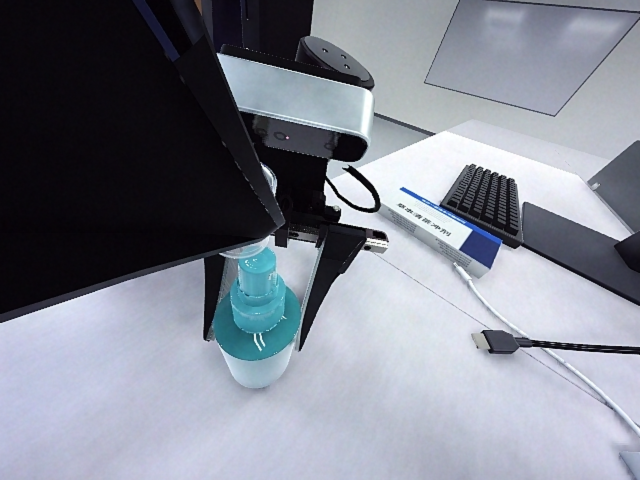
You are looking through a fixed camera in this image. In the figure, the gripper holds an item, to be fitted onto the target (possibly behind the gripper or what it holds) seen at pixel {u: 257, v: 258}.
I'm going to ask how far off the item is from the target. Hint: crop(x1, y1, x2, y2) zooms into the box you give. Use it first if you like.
crop(160, 190, 290, 320)
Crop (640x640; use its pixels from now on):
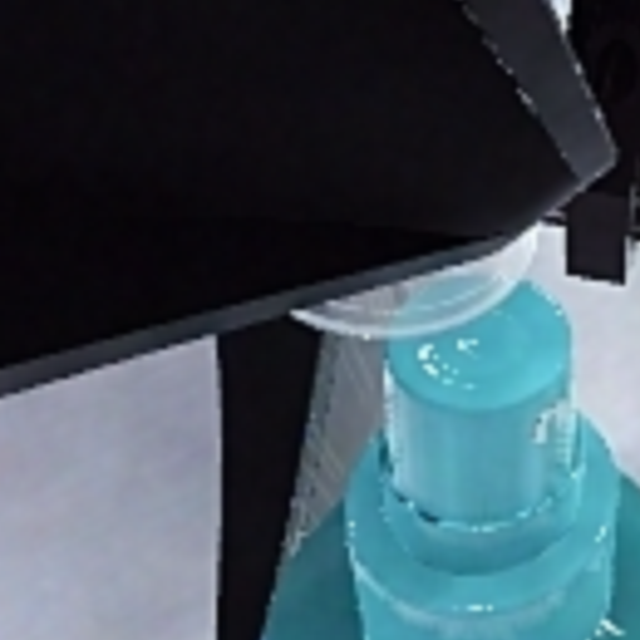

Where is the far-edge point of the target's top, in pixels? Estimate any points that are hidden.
[472, 269]

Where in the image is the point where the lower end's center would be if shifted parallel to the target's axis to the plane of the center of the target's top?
[404, 315]

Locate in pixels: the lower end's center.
[391, 220]

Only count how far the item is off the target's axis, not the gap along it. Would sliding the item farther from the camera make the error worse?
Yes

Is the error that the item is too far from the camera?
Yes

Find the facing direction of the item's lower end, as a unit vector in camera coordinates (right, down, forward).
[-0.31, 0.62, 0.72]

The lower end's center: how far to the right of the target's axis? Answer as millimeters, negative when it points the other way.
-6

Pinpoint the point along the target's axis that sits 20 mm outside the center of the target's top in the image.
[469, 138]

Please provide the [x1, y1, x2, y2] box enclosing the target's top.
[383, 269, 573, 409]

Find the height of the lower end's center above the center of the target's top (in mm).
10

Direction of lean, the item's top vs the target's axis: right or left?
right

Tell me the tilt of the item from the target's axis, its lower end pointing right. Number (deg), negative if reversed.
-6

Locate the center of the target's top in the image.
[480, 335]

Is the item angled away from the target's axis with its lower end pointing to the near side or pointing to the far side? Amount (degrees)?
7° to the far side

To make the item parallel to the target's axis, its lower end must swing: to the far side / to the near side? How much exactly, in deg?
7° to the near side

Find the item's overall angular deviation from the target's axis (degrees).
9
